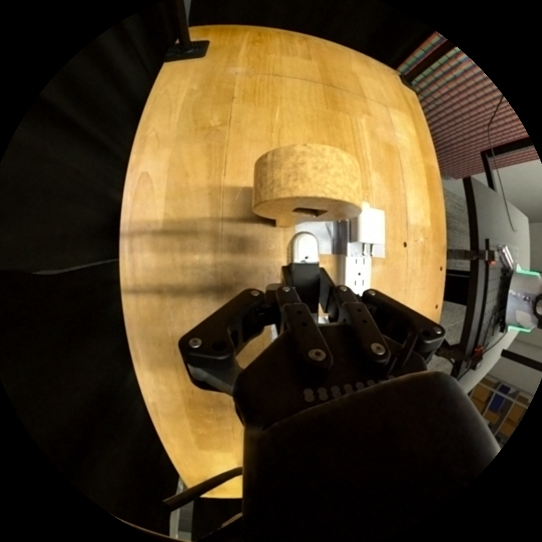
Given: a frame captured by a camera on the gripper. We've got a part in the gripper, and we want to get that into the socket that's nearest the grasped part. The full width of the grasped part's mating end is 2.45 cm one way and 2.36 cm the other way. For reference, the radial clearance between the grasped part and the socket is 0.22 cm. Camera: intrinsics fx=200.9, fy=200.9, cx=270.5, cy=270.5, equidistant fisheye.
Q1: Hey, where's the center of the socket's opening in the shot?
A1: x=307, y=212

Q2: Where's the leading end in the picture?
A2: x=302, y=234

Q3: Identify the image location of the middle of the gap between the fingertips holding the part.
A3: x=301, y=277

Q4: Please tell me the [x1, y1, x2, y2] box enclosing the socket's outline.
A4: [287, 207, 330, 217]

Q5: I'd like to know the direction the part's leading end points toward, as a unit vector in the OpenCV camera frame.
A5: [0.02, -1.00, 0.08]

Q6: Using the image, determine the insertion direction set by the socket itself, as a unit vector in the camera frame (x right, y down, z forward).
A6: [0.02, -1.00, -0.07]

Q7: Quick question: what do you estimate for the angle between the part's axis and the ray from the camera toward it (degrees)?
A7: 75

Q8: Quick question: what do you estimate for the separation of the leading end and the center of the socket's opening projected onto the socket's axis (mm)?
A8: 18.3

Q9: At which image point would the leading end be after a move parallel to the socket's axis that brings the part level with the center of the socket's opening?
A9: x=302, y=212

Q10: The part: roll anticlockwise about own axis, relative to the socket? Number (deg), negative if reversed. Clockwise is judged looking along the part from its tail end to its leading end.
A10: 7

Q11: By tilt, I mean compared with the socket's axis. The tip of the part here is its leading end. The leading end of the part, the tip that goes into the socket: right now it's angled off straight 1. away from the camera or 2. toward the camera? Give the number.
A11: 1

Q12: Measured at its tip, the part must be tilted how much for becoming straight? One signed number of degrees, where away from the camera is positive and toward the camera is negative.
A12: -9°

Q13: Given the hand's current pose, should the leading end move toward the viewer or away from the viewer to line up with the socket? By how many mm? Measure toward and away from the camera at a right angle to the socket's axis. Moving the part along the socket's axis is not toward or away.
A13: Unclear from this view: somewhere between 9.0 mm toward and 7.0 mm away. I'd look again from closer, or from another side.

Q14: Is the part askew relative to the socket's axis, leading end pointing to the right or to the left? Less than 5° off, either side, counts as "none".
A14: none

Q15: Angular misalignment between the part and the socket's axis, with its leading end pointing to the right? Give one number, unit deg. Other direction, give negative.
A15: -1
